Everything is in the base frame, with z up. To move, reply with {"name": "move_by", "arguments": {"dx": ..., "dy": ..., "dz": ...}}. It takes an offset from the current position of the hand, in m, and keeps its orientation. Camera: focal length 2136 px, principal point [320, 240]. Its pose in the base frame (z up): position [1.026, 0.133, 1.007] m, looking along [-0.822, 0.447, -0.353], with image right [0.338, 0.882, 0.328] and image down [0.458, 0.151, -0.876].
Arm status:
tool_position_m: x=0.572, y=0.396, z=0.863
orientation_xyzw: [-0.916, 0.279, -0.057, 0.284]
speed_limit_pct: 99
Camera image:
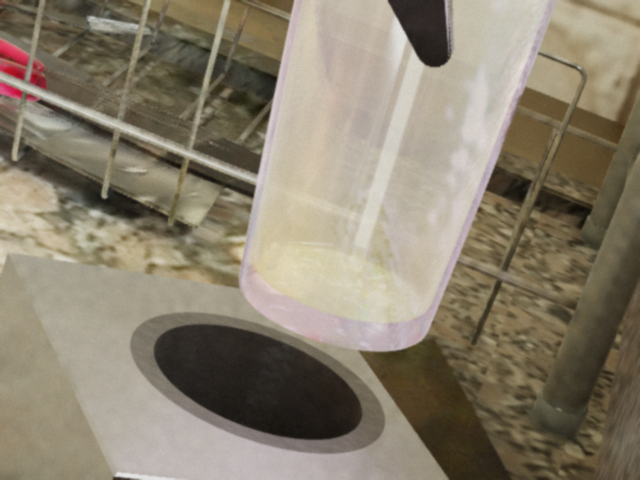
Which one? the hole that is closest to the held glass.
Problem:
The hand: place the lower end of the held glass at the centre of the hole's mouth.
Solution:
{"name": "move_by", "arguments": {"dx": 0.001, "dy": -0.014, "dz": -0.025}}
